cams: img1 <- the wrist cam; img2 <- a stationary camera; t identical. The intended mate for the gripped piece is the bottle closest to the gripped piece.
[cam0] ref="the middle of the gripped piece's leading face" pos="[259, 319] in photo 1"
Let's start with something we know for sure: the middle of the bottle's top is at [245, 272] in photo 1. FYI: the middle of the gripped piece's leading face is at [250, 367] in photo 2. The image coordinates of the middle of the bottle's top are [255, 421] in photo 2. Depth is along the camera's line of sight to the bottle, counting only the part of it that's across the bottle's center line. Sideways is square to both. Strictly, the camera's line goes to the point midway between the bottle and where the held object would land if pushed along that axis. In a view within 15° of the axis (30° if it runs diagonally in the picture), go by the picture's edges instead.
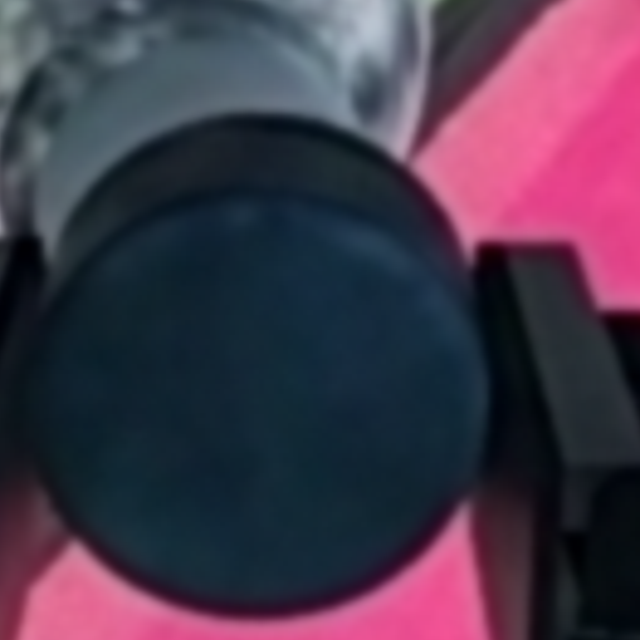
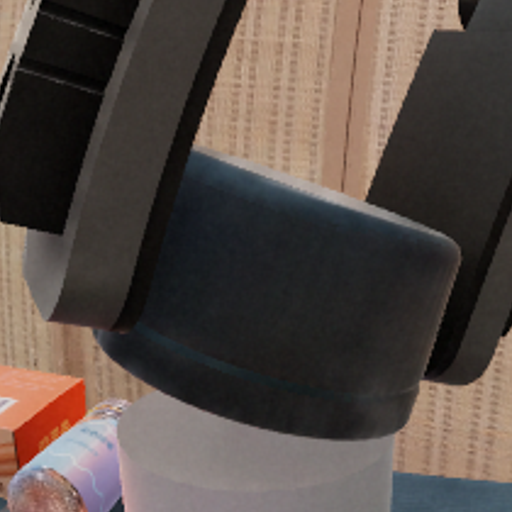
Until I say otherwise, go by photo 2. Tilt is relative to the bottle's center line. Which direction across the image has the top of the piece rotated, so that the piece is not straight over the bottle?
Right

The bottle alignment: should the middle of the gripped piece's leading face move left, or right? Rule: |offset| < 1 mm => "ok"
ok

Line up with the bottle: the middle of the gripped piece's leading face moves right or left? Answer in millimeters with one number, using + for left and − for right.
-0.5

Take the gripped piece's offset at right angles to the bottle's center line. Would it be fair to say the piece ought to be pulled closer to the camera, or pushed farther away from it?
pulled

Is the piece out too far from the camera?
Yes

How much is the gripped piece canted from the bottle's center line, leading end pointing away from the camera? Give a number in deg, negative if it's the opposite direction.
-3
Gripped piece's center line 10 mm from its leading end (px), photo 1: [257, 373]
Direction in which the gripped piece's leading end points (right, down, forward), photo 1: [0.00, -0.26, 0.97]
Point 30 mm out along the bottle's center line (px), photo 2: [273, 92]
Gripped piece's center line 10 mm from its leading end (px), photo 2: [282, 266]
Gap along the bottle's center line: 4.9 mm
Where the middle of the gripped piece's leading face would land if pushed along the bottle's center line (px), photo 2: [250, 414]
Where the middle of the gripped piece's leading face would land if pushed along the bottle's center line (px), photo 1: [243, 291]

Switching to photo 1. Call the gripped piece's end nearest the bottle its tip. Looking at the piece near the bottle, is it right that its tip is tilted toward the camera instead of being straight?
No

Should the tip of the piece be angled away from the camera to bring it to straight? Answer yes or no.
no

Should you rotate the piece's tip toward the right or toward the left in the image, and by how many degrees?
Toward the left, 12°

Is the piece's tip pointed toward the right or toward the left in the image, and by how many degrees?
Toward the right, 12°
